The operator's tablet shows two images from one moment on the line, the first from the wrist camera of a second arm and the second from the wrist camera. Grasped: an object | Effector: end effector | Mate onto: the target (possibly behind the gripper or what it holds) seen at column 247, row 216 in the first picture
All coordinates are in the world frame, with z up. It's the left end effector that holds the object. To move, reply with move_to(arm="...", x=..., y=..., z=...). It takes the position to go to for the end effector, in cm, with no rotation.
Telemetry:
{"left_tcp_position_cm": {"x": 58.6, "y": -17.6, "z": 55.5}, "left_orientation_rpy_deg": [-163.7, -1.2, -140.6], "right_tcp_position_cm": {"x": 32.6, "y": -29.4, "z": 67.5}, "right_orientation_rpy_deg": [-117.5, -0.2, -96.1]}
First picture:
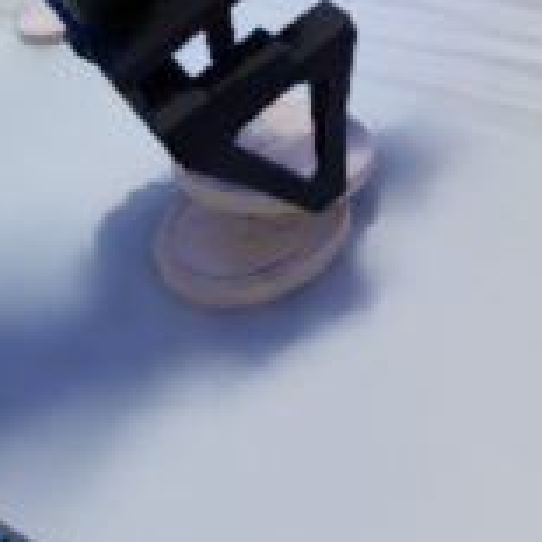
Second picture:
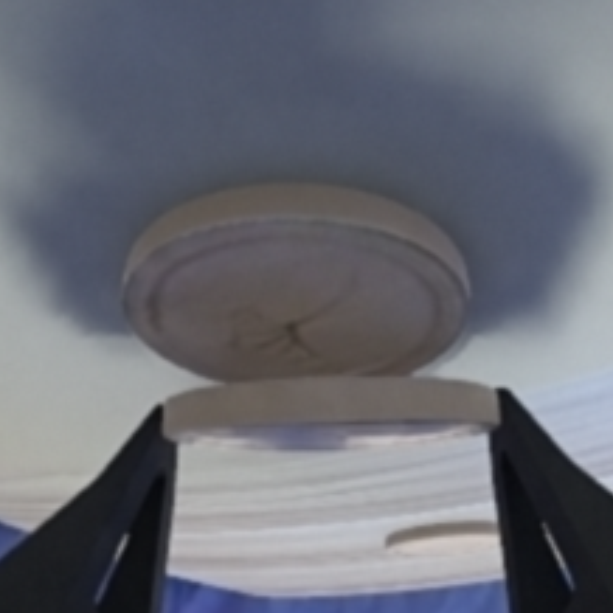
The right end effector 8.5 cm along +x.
move_to(arm="right", x=41.1, y=-29.4, z=67.5)
